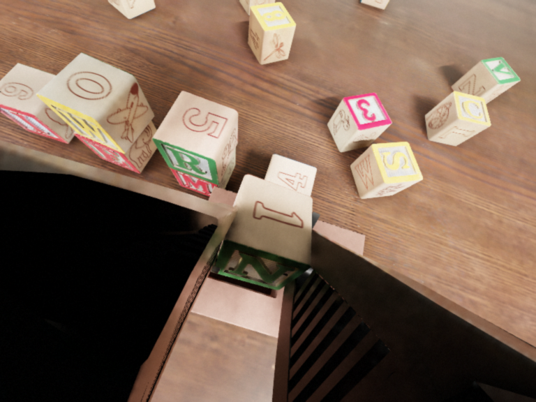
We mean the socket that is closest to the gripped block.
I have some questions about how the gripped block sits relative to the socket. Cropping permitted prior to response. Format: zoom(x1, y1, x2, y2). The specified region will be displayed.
zoom(140, 140, 310, 310)
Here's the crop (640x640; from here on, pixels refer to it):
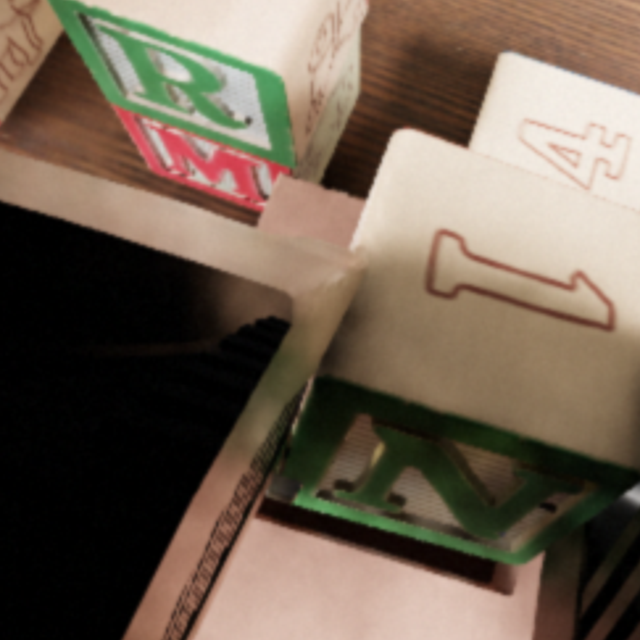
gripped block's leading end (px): (424, 411)
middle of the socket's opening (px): (420, 413)
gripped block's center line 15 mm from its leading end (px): (463, 354)
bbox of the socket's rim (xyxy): [237, 247, 581, 597]
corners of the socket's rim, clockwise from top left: (337, 247), (581, 326), (512, 597), (237, 512)
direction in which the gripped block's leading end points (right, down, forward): [-0.33, 0.57, 0.75]
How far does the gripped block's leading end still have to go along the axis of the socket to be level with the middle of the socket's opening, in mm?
Can't tell exactly from nearly end-on: probably 2 to 14 mm. A look from the side would settle it.
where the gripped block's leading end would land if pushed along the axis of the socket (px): (419, 418)
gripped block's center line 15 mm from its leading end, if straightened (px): (435, 394)
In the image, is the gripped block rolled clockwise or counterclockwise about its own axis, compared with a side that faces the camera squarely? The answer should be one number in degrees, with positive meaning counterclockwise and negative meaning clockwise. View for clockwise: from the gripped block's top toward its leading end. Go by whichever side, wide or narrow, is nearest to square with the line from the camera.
20
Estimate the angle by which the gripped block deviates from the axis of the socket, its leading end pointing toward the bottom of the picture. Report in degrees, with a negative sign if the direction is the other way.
17
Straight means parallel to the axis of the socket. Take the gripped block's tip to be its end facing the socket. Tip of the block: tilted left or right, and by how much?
Left by 12°
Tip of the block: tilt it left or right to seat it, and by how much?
Right by 12°
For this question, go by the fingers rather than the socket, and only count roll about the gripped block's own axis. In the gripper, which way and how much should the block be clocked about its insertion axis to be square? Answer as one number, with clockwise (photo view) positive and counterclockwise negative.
3°
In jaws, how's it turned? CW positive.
-3°
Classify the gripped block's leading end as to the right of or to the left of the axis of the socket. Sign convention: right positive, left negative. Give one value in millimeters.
0
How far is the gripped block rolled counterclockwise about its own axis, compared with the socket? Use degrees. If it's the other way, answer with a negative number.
3
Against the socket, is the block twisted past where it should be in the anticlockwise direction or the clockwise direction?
anticlockwise
